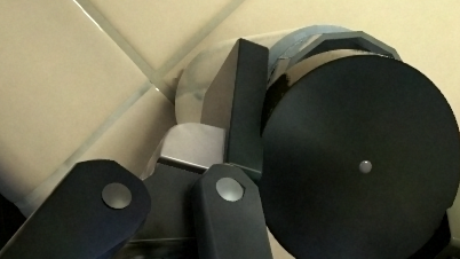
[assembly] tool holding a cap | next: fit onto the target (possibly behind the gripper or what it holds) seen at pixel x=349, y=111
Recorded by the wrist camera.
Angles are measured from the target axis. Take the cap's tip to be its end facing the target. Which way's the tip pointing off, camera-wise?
Away from the camera.
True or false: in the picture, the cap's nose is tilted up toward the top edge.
True
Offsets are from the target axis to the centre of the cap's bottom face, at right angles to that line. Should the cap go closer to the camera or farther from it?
Farther
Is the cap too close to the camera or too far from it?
Too close
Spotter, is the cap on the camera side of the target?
Yes
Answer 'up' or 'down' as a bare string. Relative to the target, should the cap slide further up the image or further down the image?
up
